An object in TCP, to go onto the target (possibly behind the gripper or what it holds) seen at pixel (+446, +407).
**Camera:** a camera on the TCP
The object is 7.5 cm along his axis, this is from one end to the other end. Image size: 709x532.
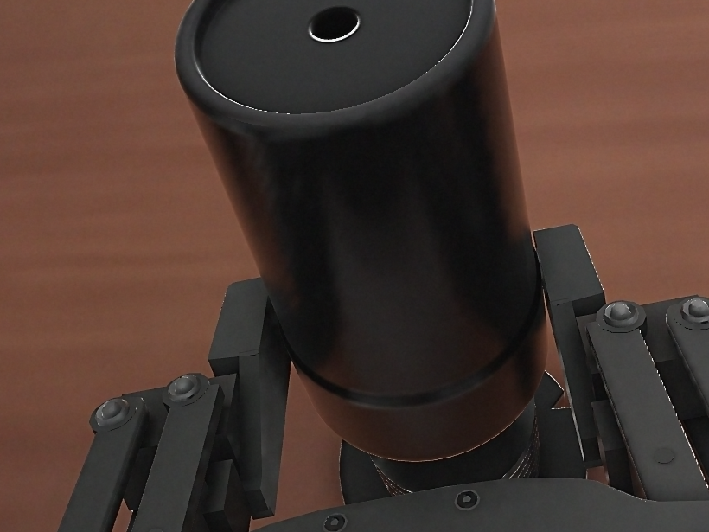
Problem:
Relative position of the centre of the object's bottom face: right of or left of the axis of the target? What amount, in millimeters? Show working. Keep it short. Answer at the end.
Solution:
Leading end at x=424, y=346, target at x=446, y=407
Gap along the axis ≈ 31.9 mm
Pushed straight on, it lands at x=445, y=411
Its miss has a component of 2.1 px left
Scale that way ≈ 5.0 px/mm
Offset = 2.1 / 5.0 = 0.4 mm
Answer: left, 0.4 mm
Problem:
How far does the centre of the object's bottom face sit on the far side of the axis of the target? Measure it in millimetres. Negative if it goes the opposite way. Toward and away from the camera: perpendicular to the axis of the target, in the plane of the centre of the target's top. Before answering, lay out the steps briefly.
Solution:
Leading end at x=424, y=346, target at x=446, y=407
Gap along the axis ≈ 31.9 mm
Pushed straight on, it lands at x=445, y=411
Its miss has a component of 3.4 px closer to the camera
Scale that way ≈ 4.82 px/mm
Offset = 3.4 / 4.82 = 0.7 mm
Answer: -0.7
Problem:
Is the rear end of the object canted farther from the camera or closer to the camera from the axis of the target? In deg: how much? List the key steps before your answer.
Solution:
If it were straight, the object would be seen about 25° from end-on
It's seen about 34° from end-on
Its rear end leans 34 - 25 = 9° farther from the camera, so its leading end points closer to the camera
Answer: farther, 9°
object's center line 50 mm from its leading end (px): x=369, y=151
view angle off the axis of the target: 21°
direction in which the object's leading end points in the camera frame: [0.16, 0.69, 0.71]
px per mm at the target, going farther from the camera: 4.8
